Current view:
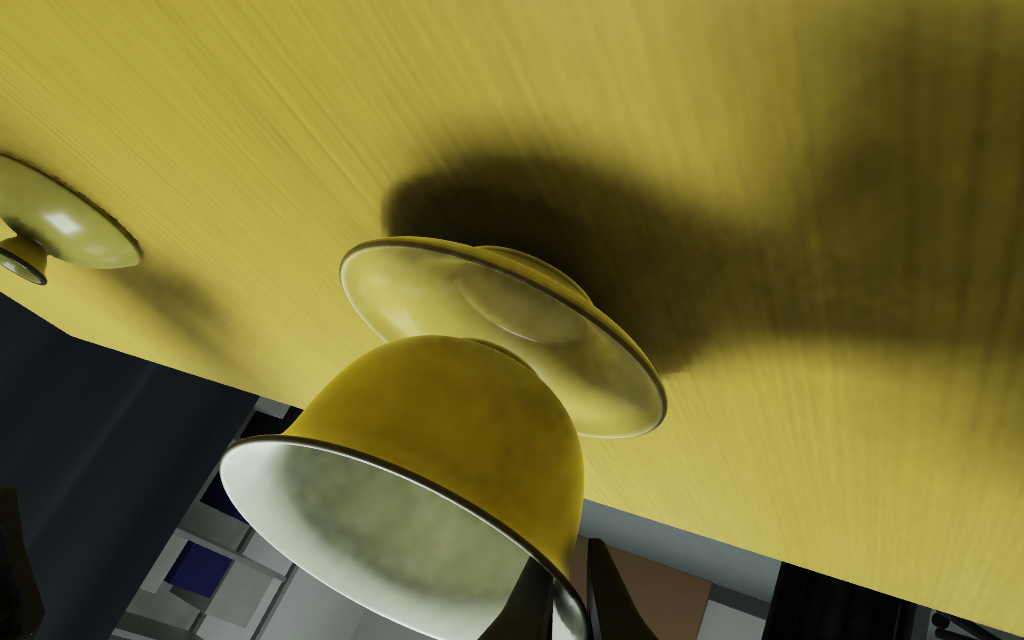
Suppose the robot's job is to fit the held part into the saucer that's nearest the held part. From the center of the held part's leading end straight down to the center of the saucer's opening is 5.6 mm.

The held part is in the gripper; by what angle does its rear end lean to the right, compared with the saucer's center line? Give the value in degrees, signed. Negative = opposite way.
0

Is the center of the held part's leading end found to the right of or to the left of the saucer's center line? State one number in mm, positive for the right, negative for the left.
1.3

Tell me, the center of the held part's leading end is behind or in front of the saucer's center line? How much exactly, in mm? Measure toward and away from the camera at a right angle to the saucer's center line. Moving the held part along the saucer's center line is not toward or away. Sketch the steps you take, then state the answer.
Leading end at [488, 378], saucer at [495, 354]
Gap along the axis ≈ 5.6 mm
Pushed straight in, it lands at [497, 361]
Its miss has a component of 5.4 px away from the viewer
Scale that way ≈ 1.26 px/mm
Offset = 5.4 / 1.26 = 4.3 mm
Answer: behind, 4.3 mm

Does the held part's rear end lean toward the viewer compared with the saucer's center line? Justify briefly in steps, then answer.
If it were straight, the held part would be seen about 71° from end-on
It's seen about 57° from end-on
Its rear end leans 71 - 57 = 14° toward the viewer, so its leading end points away from the viewer
Answer: yes

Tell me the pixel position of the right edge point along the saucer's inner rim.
[646, 428]

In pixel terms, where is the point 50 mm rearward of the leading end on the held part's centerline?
[409, 541]

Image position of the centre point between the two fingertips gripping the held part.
[570, 556]

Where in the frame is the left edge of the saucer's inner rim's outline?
[344, 280]

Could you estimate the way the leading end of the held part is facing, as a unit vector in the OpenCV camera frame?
[0.35, -0.70, 0.62]

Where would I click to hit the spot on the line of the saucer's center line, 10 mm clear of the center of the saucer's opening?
[480, 386]

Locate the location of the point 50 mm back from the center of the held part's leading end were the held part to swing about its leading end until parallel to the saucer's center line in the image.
[404, 551]
